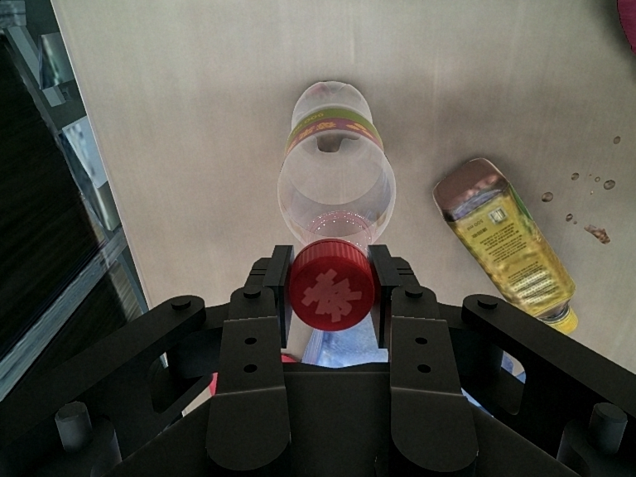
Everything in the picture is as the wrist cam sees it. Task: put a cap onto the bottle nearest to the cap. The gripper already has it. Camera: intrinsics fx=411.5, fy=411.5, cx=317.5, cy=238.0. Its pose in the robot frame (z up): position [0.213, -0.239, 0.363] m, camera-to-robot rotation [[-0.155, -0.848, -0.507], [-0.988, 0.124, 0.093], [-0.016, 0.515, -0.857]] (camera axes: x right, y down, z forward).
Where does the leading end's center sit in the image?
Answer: x=330, y=275
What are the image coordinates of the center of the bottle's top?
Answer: x=341, y=268
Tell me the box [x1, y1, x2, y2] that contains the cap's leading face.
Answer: [290, 238, 370, 309]
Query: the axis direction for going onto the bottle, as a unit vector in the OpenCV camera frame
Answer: [0.02, -0.51, 0.86]
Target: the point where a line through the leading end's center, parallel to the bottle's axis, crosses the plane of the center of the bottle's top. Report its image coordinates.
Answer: x=330, y=267
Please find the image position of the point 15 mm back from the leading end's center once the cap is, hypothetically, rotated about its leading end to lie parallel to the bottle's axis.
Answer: x=331, y=301
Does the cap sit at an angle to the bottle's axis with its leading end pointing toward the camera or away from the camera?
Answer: away
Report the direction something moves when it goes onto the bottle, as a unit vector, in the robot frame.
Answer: [0.00, 0.00, -1.00]
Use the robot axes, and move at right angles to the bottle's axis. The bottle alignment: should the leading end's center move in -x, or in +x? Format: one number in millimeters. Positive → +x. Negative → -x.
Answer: -0.7
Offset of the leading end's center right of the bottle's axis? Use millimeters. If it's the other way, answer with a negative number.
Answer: -4.1
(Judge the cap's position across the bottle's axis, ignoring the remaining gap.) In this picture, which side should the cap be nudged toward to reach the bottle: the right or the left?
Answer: It should be nudged toward the right.
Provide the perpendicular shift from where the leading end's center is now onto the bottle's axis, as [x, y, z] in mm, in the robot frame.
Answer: [-0.7, -4.0, 0.0]
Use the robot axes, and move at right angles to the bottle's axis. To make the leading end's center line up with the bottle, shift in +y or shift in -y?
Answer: -y
